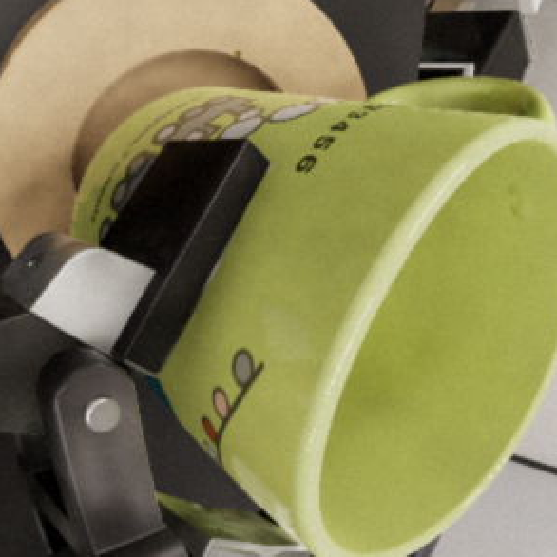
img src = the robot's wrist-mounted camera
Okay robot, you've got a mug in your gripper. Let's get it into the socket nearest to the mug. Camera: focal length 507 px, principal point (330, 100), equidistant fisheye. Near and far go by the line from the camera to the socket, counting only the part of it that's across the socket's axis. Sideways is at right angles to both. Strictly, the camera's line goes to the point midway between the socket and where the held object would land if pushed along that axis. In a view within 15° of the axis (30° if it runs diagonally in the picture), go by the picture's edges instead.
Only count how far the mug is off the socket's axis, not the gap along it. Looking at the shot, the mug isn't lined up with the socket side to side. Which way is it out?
Left
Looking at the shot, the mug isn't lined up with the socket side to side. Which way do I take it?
Right
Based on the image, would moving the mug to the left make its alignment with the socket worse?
Yes
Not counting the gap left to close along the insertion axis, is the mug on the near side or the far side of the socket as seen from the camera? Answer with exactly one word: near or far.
far
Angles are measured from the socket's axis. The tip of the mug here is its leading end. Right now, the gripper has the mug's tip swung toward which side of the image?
Left
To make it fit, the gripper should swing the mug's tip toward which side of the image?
Right
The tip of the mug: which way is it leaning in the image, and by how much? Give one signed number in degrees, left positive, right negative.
16°
